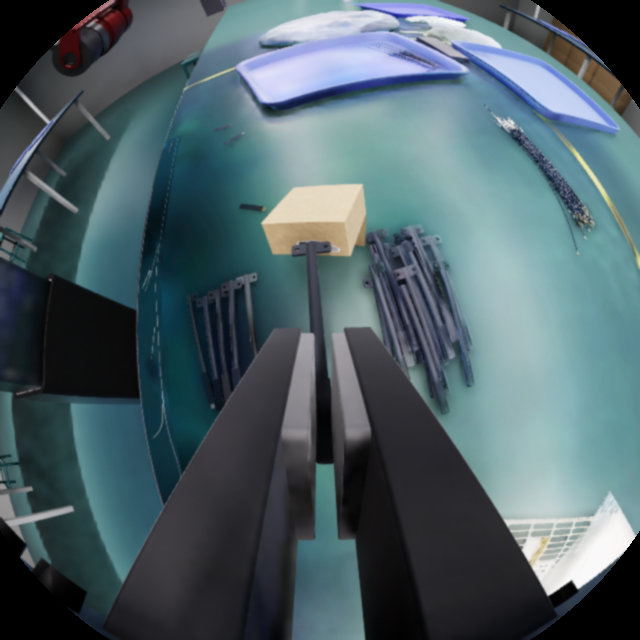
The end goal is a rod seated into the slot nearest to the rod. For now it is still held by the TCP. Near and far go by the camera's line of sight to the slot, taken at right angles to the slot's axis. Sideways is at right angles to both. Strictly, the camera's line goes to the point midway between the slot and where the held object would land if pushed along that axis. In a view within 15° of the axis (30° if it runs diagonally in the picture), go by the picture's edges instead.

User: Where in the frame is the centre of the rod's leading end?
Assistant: (310, 243)
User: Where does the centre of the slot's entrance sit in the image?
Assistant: (317, 245)
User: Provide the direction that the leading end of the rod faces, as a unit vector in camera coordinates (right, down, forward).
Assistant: [-0.07, -0.78, 0.62]
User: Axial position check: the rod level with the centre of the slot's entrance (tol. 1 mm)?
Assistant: No
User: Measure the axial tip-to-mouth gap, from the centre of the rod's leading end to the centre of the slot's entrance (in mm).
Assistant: 9.2 mm
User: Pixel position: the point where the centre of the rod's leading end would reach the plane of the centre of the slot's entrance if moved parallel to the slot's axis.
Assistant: (316, 233)
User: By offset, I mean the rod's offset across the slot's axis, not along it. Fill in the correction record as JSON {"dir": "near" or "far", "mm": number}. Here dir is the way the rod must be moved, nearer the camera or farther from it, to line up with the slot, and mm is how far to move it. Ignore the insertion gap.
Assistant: {"dir": "far", "mm": 6.9}
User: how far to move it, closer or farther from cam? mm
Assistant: farther, 6.9 mm
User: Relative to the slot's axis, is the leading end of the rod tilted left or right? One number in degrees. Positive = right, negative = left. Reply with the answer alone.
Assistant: -19
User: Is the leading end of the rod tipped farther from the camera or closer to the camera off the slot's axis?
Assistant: Farther
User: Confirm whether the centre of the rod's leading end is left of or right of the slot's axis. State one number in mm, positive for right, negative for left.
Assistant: -3.5
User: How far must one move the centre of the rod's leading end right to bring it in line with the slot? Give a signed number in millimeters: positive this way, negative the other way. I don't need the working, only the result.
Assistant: 3.5
